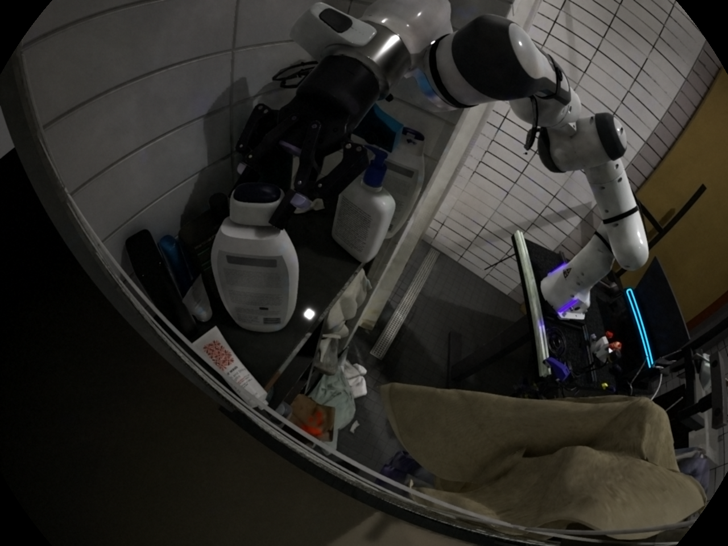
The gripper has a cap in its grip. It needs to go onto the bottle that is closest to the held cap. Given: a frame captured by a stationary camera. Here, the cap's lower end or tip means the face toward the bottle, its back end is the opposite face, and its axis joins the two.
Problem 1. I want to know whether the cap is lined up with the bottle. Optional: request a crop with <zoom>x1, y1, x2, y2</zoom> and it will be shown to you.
<zoom>220, 150, 360, 290</zoom>
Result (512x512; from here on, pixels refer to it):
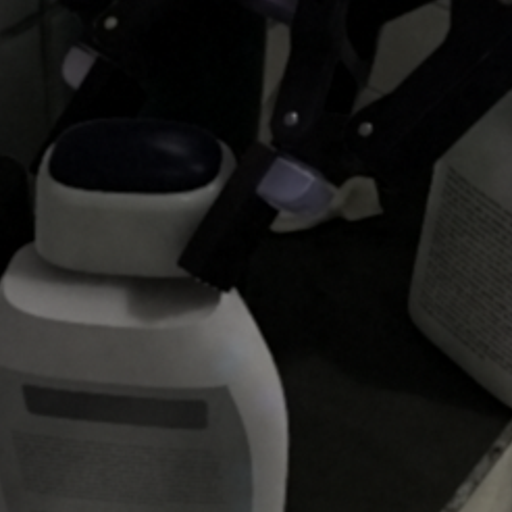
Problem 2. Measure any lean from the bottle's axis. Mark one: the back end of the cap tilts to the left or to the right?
left
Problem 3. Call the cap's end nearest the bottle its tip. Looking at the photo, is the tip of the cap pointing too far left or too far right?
It's pointing too far right.
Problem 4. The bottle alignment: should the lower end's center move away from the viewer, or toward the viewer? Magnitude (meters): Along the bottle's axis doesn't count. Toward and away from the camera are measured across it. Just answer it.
Toward, 0.012 m
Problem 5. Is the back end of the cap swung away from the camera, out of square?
No
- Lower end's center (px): [142, 230]
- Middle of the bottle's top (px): [113, 279]
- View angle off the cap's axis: 44 degrees
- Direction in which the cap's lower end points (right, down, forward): [-0.19, 0.52, 0.83]
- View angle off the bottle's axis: 44 degrees
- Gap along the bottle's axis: 0.006 m
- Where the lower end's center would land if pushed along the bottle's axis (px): [143, 246]
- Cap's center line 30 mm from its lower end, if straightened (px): [141, 143]
